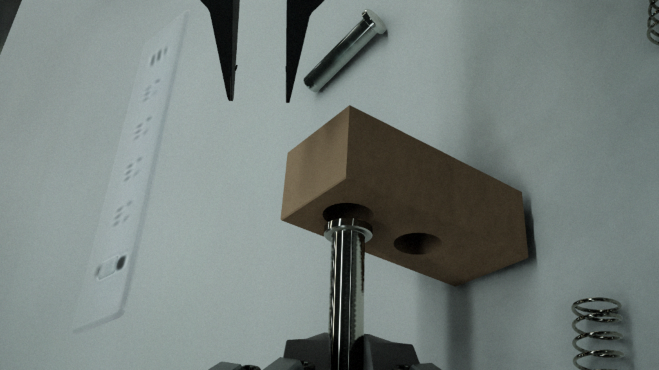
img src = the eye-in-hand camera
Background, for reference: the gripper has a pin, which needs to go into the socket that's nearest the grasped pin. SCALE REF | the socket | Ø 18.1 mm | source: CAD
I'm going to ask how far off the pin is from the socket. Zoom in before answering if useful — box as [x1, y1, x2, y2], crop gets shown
[220, 140, 450, 370]
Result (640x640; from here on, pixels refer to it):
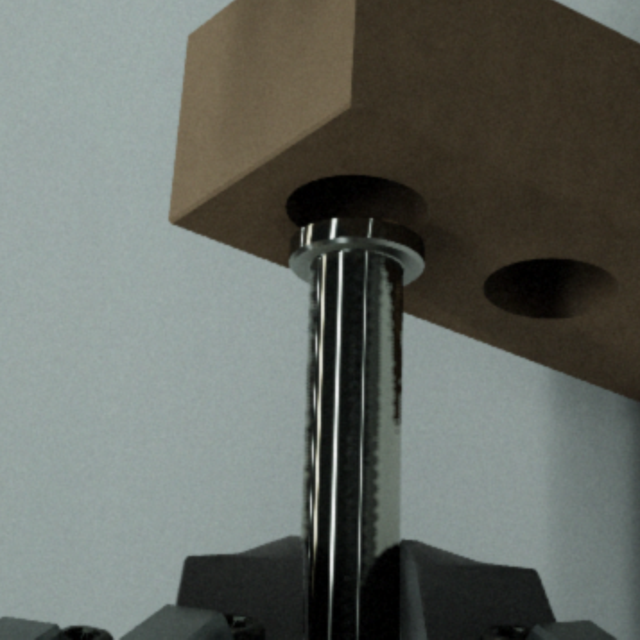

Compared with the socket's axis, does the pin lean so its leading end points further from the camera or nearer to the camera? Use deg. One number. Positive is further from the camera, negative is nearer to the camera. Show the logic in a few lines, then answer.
If it were straight, the pin would be seen about 62° from end-on
It's seen about 66° from end-on
Its tail end leans 66 - 62 = 4° further from the camera, so its leading end points nearer to the camera
=> -4

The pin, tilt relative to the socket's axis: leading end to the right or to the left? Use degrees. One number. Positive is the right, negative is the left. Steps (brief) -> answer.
Leading end at [357, 242]
30 mm back along its center line: [351, 472]
If it were straight, that would be at [346, 466]
The difference has a component of 6.0 px to the right
At about 8.44 px/mm, that's 6.0 / 8.44 = 0.7 mm
Its tail end leans asin(0.7 / 30) = 1° that way, so its leading end points to the left
=> -1

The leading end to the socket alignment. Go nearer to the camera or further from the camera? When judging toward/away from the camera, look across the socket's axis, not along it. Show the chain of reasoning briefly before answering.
Leading end at [357, 242], socket at [357, 210]
Gap along the axis ≈ 2.4 mm
Pushed straight in, it lands at [357, 225]
Its miss has a component of 14.9 px further from the camera
Scale that way ≈ 3.78 px/mm
Offset = 14.9 / 3.78 = 3.9 mm
=> Nearer
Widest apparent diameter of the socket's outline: 144 px
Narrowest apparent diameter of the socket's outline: 69 px
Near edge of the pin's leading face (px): [358, 214]
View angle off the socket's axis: 61°
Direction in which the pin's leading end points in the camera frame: [0.03, -0.88, 0.46]
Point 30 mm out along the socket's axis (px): [346, 434]
